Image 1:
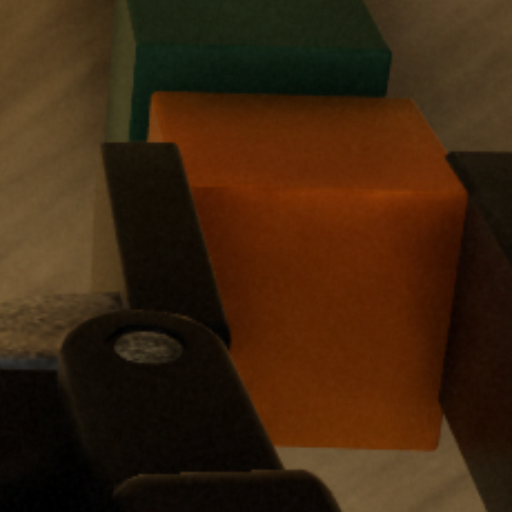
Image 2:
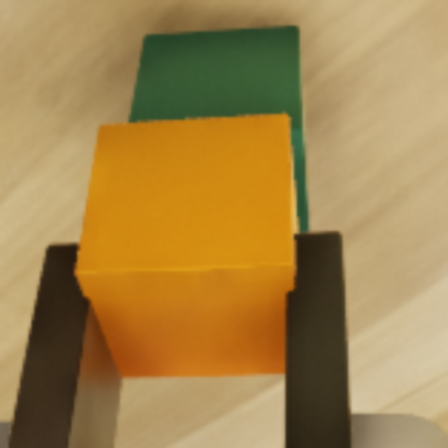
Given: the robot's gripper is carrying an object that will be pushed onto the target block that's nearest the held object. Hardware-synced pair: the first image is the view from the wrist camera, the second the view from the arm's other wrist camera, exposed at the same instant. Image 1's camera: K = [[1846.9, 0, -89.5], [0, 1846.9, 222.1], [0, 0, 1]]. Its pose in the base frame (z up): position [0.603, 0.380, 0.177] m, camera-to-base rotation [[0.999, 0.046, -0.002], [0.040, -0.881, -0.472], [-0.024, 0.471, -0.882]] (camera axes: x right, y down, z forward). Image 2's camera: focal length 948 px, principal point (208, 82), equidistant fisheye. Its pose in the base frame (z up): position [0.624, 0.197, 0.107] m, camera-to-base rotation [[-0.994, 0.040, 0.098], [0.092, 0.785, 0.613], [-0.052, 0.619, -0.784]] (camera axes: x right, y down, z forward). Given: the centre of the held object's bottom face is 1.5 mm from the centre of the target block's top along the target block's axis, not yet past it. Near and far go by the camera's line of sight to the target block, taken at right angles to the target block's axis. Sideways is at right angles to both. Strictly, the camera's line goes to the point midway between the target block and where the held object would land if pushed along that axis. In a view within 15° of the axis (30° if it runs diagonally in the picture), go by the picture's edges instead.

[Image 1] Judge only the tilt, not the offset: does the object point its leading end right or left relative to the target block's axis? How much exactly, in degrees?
left, 1°

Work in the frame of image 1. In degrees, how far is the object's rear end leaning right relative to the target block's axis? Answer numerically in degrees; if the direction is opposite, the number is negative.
1

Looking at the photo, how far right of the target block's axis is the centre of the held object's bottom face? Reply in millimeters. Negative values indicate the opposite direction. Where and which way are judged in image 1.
0

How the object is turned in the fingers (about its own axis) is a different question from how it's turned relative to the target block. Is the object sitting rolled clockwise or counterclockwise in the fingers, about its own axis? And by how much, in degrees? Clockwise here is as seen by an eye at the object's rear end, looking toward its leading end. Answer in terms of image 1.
0°

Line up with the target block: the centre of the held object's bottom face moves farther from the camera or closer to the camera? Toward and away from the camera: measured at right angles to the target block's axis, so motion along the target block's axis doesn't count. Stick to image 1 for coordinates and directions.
closer

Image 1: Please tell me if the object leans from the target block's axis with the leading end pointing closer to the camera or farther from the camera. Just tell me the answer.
farther

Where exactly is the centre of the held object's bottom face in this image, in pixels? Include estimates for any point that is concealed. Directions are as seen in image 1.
(269, 212)

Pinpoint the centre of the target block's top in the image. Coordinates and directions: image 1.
(252, 163)

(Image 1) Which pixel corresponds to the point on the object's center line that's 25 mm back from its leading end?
(311, 321)

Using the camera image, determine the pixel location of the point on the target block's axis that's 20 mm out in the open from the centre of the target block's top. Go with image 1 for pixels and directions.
(282, 259)

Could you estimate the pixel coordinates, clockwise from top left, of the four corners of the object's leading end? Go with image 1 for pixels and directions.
(150, 89), (414, 96), (382, 330), (133, 323)

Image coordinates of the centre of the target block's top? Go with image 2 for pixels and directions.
(222, 196)

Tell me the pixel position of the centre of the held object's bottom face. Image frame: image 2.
(203, 180)

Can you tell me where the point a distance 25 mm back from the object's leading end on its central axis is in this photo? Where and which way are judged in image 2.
(196, 325)

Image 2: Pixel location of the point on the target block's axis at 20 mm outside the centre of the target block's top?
(215, 300)

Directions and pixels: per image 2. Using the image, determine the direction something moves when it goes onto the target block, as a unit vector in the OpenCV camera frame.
[0.05, -0.62, 0.78]

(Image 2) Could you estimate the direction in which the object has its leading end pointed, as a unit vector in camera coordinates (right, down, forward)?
[0.04, -0.68, 0.73]

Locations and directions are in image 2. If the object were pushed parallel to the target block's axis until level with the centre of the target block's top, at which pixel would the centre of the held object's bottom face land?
(204, 173)

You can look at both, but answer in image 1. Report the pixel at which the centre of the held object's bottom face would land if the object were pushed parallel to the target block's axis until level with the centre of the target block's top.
(267, 206)
